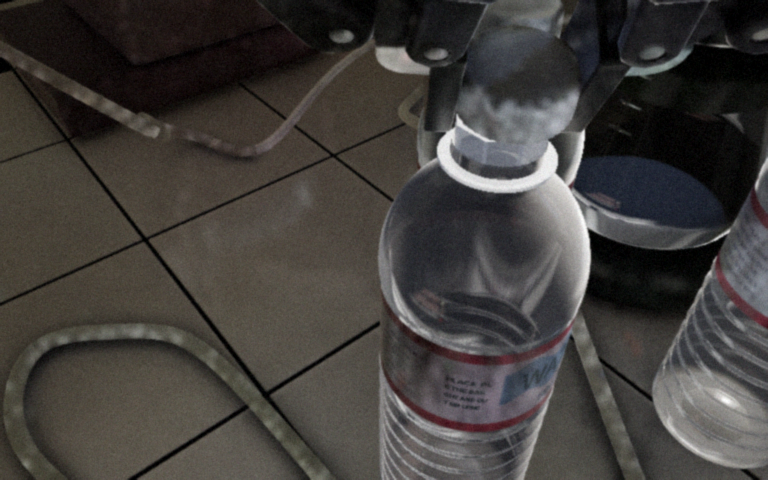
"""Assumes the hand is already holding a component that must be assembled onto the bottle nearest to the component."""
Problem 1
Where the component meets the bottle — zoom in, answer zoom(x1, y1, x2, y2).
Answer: zoom(430, 0, 660, 230)
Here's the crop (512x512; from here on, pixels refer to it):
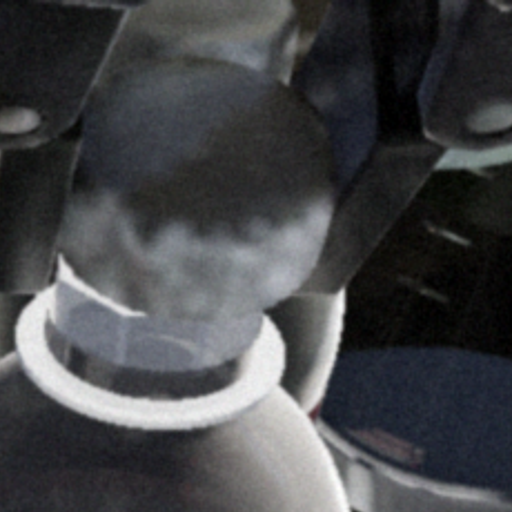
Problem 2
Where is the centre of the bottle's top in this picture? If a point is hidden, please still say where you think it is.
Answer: (160, 261)
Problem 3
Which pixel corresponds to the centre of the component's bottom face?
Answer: (182, 222)
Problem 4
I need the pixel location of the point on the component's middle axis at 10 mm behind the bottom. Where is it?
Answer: (199, 151)
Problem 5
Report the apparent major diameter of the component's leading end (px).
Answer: 276 px
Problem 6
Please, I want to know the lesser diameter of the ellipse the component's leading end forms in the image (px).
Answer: 192 px
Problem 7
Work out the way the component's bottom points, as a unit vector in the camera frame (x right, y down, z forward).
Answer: [0.00, 0.54, 0.84]
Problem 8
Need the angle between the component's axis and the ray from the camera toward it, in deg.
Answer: 46.9 degrees
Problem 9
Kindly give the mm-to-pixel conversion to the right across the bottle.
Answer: 8.9
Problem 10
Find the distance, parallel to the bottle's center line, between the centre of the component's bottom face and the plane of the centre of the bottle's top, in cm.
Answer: 0.63 cm
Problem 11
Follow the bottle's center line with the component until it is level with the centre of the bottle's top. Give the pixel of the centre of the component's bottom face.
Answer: (174, 271)
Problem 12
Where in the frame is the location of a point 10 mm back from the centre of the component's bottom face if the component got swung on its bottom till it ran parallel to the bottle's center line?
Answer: (196, 137)
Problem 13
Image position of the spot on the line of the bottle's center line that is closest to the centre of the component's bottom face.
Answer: (168, 212)
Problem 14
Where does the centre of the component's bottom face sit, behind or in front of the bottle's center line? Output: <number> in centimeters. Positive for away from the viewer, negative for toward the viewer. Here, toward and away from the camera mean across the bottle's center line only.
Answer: -0.19
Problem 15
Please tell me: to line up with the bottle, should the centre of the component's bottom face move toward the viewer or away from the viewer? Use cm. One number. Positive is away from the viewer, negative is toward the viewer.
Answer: 0.19
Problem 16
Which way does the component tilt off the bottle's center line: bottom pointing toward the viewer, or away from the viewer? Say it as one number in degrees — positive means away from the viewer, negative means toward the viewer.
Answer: 14.1
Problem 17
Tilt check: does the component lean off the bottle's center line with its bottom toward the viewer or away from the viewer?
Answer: Away
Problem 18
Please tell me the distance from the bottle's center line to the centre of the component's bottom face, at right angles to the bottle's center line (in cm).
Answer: 0.26 cm
